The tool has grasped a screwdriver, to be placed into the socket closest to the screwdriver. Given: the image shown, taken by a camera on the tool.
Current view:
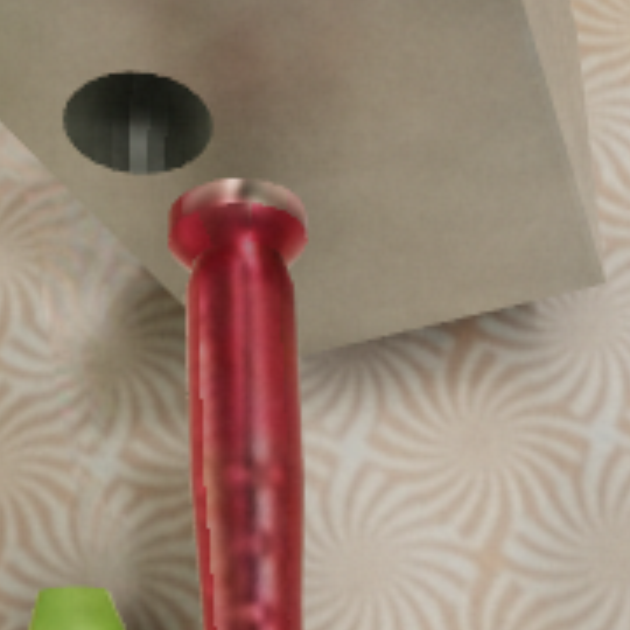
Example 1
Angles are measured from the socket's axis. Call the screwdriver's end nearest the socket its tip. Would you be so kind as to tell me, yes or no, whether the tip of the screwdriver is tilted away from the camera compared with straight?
No
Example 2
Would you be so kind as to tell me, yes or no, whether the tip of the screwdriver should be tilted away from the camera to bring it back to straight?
Yes
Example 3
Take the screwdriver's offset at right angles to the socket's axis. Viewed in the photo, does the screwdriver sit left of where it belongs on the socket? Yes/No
No
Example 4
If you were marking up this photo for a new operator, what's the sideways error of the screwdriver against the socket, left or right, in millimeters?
Right, 9.6 mm
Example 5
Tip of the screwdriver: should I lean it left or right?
Right.
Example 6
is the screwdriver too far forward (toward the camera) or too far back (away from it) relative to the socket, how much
too far back, 1.6 mm
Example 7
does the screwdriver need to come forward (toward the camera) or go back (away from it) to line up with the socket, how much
forward, 1.6 mm
